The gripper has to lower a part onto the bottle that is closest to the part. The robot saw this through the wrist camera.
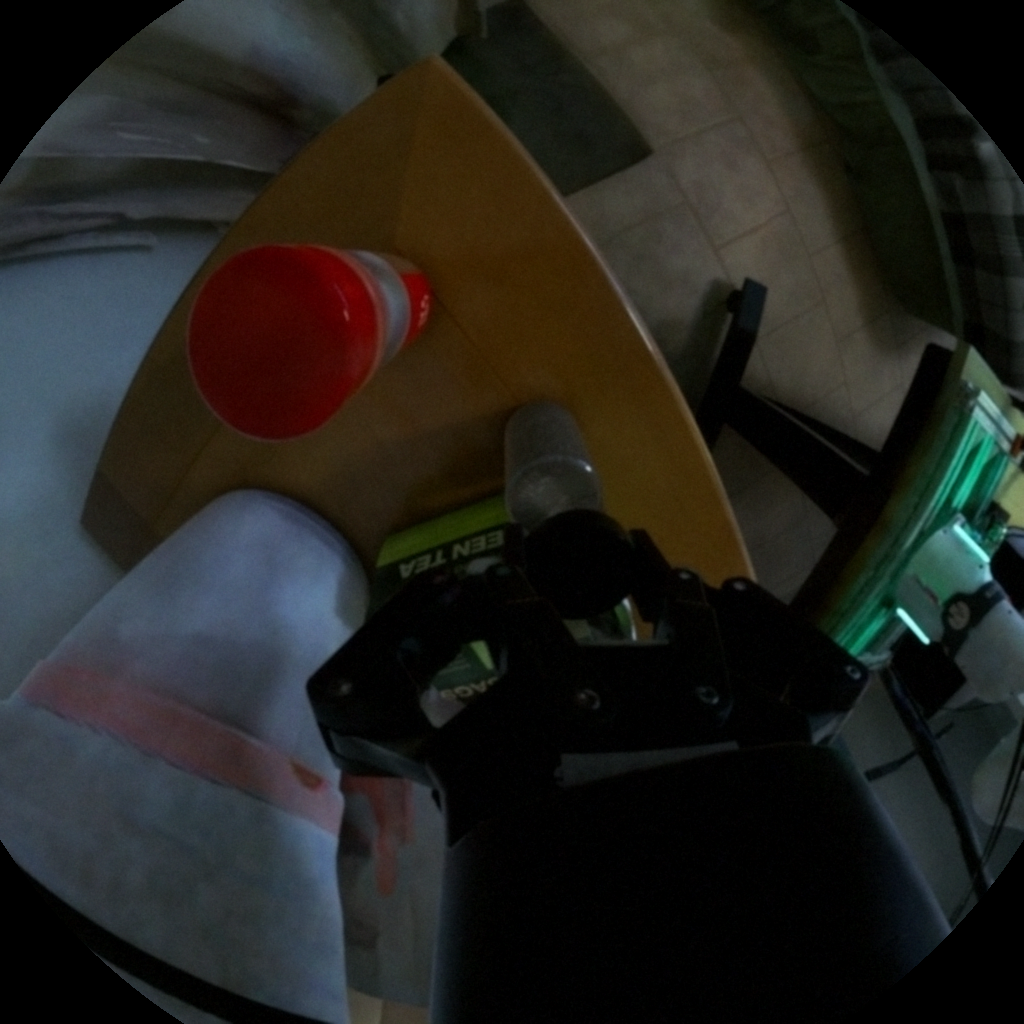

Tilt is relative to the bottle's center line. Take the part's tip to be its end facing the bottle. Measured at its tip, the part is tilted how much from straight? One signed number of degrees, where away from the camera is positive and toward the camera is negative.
+4°
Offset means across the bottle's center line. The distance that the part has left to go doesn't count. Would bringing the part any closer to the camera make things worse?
No
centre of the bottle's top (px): [555, 503]
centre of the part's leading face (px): [576, 558]
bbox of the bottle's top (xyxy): [512, 464, 598, 538]
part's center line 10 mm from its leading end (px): [579, 574]
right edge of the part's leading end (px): [632, 546]
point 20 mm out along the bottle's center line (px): [561, 530]
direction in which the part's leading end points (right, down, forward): [0.01, -0.49, 0.87]
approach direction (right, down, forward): [-0.02, -0.54, 0.84]
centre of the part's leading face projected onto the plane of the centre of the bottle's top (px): [568, 523]
